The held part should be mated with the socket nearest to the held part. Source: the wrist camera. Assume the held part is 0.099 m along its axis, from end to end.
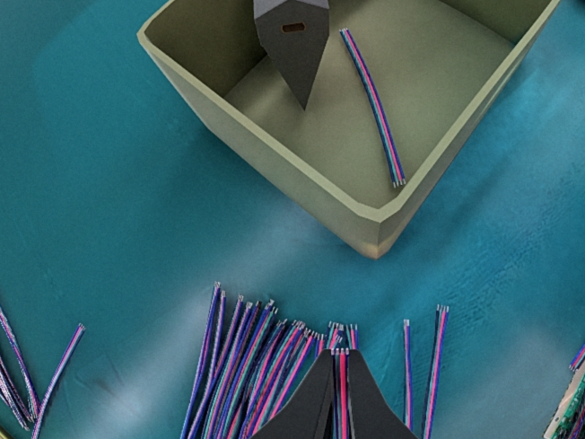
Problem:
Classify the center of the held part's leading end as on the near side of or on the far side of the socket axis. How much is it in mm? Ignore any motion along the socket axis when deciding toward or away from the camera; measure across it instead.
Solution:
near side, 2.8 mm
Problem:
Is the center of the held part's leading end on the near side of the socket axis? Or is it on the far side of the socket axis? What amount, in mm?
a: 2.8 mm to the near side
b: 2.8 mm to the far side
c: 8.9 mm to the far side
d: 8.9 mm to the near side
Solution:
a
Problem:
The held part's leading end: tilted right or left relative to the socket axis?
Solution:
right
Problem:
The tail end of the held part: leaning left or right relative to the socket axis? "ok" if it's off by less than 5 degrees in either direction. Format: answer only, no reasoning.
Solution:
left
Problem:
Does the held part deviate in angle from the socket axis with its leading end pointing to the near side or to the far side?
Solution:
near side
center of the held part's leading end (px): (339, 348)
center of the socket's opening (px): (293, 27)
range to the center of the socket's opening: 14.4 cm
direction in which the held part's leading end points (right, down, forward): [0.03, -0.88, -0.48]
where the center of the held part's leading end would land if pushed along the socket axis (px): (292, 22)
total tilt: 44.1 degrees
